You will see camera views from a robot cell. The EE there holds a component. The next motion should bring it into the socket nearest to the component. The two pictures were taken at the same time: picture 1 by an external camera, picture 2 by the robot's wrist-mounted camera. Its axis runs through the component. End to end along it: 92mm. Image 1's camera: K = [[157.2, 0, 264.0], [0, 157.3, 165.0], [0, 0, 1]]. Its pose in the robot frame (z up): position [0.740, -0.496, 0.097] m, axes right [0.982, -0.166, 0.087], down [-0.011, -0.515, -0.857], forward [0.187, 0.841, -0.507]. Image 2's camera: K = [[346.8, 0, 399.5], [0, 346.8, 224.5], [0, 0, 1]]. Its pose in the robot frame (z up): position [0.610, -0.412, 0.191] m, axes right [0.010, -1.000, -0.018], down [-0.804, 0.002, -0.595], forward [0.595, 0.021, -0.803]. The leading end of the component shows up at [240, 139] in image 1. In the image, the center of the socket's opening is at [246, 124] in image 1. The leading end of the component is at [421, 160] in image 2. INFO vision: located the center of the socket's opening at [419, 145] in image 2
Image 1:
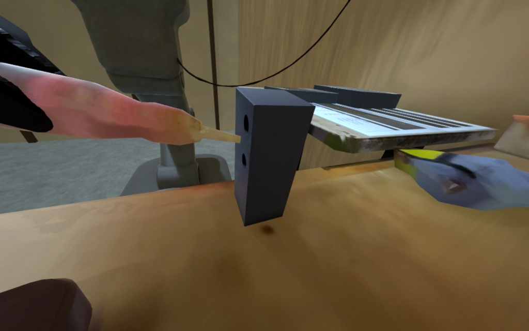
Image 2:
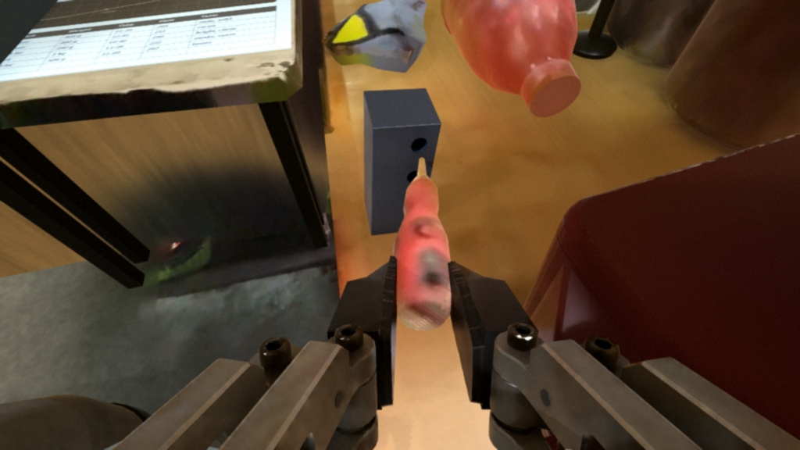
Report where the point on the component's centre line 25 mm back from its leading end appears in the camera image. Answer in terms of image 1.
[187, 130]

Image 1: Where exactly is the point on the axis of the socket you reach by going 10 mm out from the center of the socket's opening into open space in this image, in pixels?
[225, 125]

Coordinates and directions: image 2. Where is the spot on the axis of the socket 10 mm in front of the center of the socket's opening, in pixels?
[424, 158]

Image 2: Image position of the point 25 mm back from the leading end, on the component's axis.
[422, 191]

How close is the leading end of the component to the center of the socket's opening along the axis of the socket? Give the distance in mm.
3.0 mm

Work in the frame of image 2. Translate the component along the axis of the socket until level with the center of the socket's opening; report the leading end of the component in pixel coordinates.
[420, 156]

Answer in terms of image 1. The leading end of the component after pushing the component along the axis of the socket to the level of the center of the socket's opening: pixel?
[246, 139]

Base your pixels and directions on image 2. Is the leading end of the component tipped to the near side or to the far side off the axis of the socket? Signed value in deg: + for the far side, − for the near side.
12

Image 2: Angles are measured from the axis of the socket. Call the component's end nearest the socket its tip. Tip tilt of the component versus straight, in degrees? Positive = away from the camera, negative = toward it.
+12°

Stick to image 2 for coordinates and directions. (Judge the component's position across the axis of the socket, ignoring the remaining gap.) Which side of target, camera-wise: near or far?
Far.

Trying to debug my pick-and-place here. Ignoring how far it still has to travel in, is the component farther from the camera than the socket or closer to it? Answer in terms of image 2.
Farther

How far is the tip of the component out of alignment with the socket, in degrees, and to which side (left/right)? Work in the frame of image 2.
10 degrees, right

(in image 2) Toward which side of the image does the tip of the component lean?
Right

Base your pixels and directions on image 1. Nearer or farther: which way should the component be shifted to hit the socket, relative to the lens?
Nearer

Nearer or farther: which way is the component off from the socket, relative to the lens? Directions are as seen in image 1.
Farther
